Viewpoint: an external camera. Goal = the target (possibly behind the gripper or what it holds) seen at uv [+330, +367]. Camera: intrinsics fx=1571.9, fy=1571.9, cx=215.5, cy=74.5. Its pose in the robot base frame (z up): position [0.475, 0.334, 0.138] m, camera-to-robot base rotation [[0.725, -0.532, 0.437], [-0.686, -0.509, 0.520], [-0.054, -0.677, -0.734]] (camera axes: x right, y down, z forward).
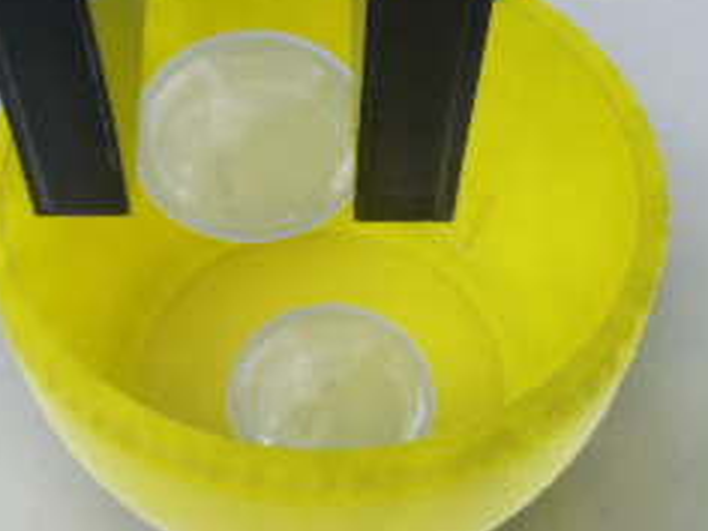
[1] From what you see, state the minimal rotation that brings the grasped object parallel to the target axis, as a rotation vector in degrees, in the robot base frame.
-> [2, -2, 0]

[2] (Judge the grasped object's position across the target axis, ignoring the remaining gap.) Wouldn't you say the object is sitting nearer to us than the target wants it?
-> Yes

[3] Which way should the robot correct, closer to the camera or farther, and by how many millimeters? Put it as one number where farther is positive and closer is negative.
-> +1.9 mm

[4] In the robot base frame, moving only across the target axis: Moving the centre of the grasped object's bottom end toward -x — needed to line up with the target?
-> no

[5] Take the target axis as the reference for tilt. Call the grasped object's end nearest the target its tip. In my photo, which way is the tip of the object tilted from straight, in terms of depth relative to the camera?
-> Toward the camera

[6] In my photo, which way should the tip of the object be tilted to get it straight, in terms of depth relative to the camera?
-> Away from the camera

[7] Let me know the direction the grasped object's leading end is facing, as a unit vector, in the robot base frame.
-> [-0.04, -0.04, -1.00]

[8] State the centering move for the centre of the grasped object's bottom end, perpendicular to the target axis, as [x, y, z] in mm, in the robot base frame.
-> [5.6, -2.7, 0.0]
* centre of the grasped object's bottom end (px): (254, 155)
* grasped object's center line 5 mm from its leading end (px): (251, 110)
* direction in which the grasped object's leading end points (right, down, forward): [0.05, 0.72, 0.70]
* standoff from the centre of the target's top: 33.8 mm
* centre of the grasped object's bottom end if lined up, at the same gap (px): (329, 134)
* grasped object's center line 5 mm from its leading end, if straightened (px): (252, 113)
